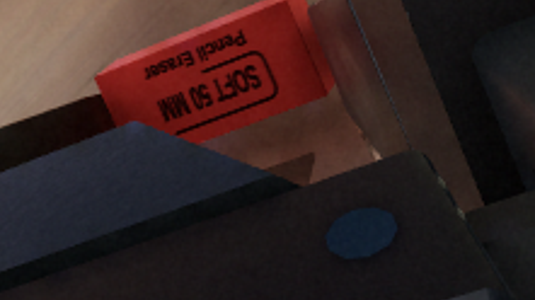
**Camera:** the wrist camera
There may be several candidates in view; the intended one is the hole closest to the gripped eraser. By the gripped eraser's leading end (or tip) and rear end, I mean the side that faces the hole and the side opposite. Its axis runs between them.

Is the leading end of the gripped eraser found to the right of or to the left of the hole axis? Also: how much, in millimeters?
right, 12.3 mm

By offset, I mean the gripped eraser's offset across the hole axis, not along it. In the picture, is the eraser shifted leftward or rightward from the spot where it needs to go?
It's shifted rightward.

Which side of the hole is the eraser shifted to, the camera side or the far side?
The far side, 3.2 mm.

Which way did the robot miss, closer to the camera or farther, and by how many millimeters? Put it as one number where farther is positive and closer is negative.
+3.2 mm

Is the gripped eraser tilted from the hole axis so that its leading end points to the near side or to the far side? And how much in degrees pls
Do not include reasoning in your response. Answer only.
near side, 11°

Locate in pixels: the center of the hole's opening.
[209, 205]

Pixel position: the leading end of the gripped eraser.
[237, 122]

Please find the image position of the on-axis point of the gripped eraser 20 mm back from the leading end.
[196, 31]

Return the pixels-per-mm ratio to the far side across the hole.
3.3

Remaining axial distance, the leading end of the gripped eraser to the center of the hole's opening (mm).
11.5 mm

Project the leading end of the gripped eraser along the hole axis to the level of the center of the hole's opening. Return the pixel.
[259, 167]

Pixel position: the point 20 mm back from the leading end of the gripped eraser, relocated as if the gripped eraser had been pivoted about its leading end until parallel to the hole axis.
[196, 38]

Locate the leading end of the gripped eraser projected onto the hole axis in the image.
[185, 160]

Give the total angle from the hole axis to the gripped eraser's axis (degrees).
11°

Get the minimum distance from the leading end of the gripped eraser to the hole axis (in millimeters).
12.7 mm
